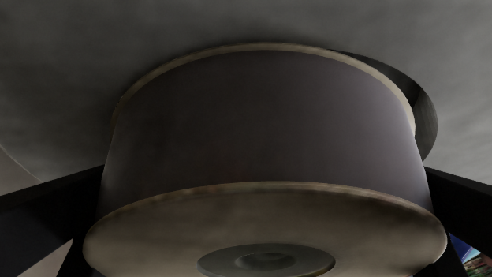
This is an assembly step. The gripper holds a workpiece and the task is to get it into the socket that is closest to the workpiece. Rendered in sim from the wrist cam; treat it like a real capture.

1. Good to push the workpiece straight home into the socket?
No. Shift the workpiece 6 mm right and 4 mm away from the camera. Then guide it straight in.
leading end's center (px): (263, 156)
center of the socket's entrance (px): (286, 156)
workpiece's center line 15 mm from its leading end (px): (264, 214)
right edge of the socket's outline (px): (429, 152)
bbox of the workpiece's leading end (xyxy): [109, 42, 413, 215]
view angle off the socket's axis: 58°
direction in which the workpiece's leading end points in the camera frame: [-0.03, -0.86, 0.51]
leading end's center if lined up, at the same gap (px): (286, 163)
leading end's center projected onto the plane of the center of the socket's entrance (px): (263, 149)
